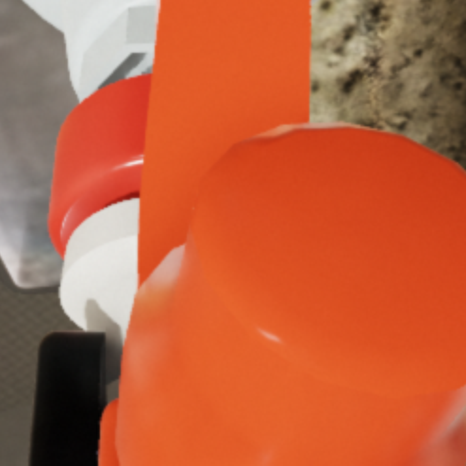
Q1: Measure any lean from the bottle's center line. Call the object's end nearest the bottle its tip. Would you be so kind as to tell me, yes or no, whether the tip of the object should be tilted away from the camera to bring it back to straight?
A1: Yes

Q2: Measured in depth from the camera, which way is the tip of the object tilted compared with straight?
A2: Toward the camera

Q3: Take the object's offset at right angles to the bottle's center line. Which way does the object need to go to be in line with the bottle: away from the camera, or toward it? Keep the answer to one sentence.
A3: It needs to go toward the camera.

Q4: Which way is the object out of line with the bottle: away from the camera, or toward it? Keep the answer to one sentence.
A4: It is out of line away from the camera.
